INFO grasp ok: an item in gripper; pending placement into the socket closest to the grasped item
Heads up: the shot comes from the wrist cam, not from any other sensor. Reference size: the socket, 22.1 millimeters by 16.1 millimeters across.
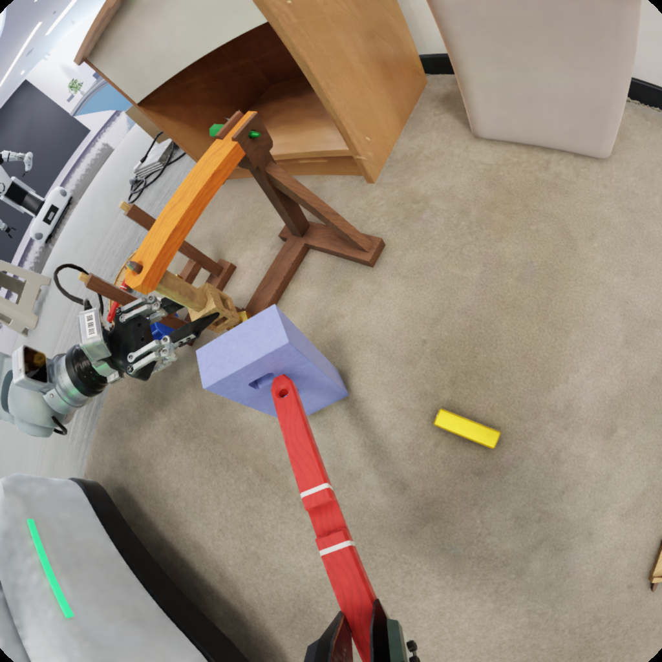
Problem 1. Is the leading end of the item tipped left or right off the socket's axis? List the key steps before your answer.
Leading end at (280, 379)
50 mm back along its center line: (297, 432)
If it were straight, that would be at (302, 438)
The difference has a component of 3.7 px left
At about 1.44 px/mm, that's 3.7 / 1.44 = 2.6 mm
Its back end leans asin(2.6 / 50) = 3° that way, so its leading end points right
Answer: right

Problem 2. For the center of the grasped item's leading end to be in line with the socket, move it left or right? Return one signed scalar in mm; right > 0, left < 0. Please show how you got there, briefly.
Leading end at (280, 379), socket at (263, 381)
Gap along the axis ≈ 4.0 mm
Pushed straight in, it lands at (279, 374)
Its miss has a component of 16.8 px right
Scale that way ≈ 1.28 px/mm
Offset = 16.8 / 1.28 = 13.1 mm
Answer: -13.1

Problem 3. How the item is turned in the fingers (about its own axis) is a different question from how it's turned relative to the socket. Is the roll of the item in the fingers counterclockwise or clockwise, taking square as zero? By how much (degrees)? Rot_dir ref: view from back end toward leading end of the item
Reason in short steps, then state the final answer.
Across its leading end, its midline runs from (275, 381) to (286, 376)
Square in the fingers, that would run from (275, 382) to (286, 376)
So it's rolled about 1° clockwise
Answer: 1 degree clockwise

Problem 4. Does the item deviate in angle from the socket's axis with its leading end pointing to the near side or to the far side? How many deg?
16 degrees to the far side

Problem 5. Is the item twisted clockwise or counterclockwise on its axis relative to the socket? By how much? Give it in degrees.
7 degrees clockwise

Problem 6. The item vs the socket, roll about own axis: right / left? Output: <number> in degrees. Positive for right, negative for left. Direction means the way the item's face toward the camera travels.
7

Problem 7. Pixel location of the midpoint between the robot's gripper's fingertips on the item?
(362, 606)

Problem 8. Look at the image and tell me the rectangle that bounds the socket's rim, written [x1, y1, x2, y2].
[246, 371, 280, 389]

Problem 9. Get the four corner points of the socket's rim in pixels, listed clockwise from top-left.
(246, 384), (270, 371), (280, 377), (257, 389)

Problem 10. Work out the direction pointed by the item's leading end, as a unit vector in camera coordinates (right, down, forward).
[-0.32, -0.61, 0.72]

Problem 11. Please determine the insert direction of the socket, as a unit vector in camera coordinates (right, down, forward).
[-0.37, -0.78, 0.50]

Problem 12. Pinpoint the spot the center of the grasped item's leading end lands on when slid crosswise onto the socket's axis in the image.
(265, 385)

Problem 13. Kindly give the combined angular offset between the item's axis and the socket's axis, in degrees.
16
